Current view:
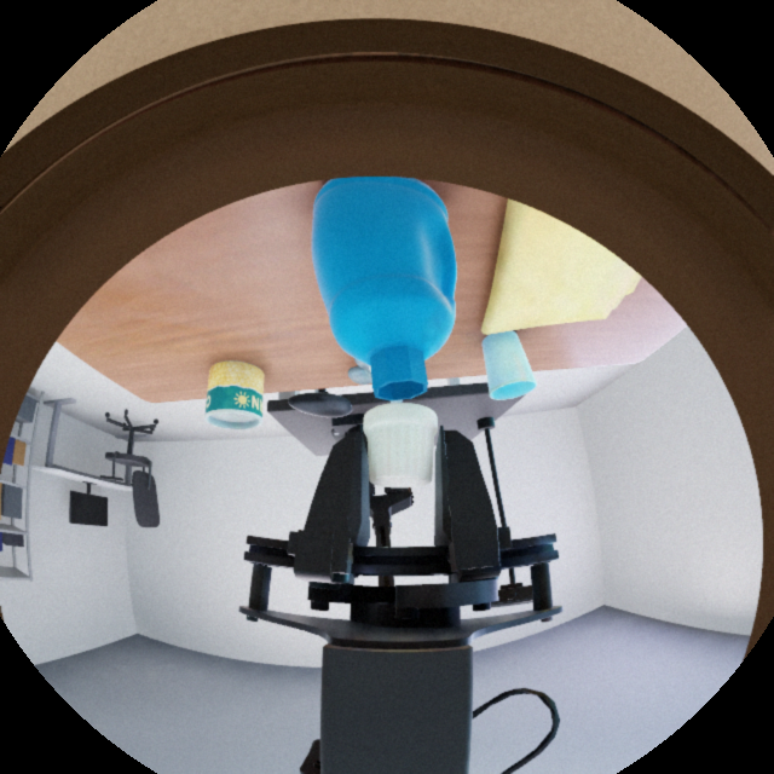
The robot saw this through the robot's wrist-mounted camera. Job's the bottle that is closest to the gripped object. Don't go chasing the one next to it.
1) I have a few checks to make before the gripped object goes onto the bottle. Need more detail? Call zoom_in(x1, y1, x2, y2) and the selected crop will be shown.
zoom_in(330, 340, 510, 520)
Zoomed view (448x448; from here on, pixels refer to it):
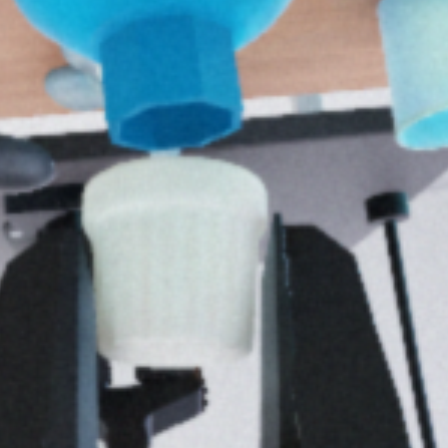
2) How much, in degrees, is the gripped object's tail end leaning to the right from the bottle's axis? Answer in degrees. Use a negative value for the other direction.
-6
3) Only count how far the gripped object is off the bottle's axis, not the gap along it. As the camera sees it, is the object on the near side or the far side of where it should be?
the far side
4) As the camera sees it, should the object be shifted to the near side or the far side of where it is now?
the near side
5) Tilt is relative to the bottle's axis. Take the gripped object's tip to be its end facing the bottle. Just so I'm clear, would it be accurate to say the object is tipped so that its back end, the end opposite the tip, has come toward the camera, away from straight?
Yes
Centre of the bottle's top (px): (175, 126)
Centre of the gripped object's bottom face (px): (174, 191)
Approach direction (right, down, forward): [-0.10, -0.92, 0.38]
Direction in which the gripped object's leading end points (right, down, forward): [0.01, -0.89, 0.46]
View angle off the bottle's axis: 69°
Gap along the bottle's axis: 0.88 cm
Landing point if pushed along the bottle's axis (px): (168, 134)
